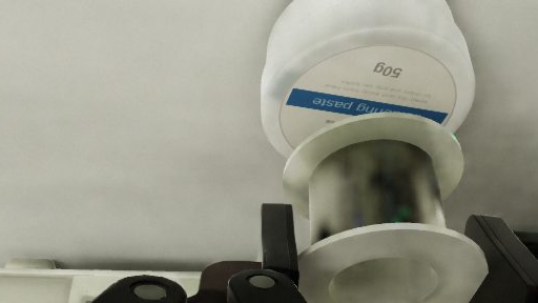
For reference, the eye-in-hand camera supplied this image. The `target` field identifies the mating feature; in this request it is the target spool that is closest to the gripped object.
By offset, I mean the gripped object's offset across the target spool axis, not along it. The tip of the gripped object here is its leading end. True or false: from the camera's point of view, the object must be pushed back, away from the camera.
True
